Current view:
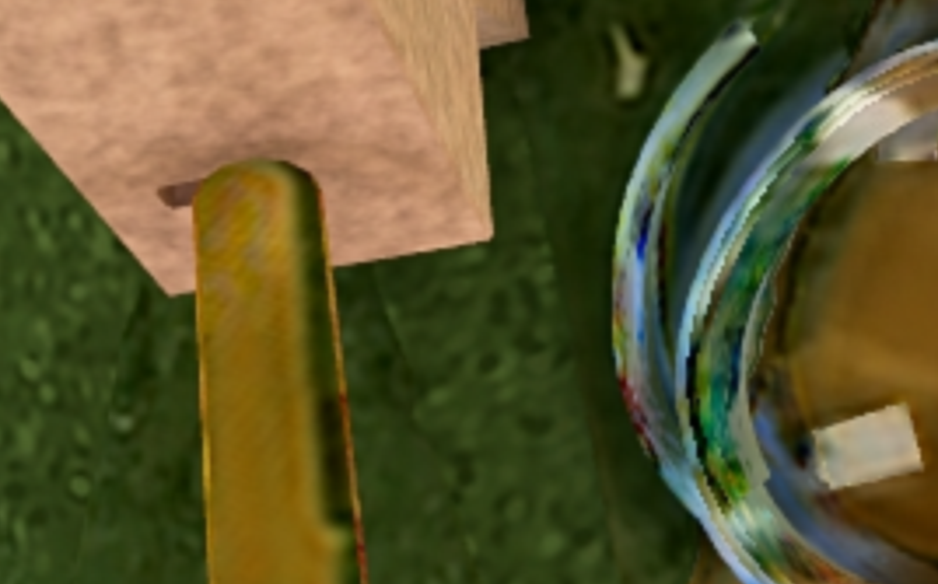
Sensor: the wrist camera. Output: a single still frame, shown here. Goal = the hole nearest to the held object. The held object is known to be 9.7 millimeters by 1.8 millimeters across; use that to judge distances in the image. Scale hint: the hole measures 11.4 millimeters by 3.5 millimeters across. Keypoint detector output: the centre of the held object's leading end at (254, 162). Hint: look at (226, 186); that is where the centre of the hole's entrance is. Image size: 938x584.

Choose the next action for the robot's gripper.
Swing the held object's back end 3 degrees to the left and 13 degrees away from the viewer, pivoting on its leading end. Twist it 17 degrees anticlockwise, as seen from its back end. Shift the held object 2.2 mm to the left and 7.9 mm away from the viewer. Then slide it straight in.
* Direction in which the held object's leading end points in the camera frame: [-0.08, -0.70, 0.71]
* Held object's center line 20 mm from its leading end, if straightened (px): (254, 404)
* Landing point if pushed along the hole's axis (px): (254, 133)
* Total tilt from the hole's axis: 14 degrees
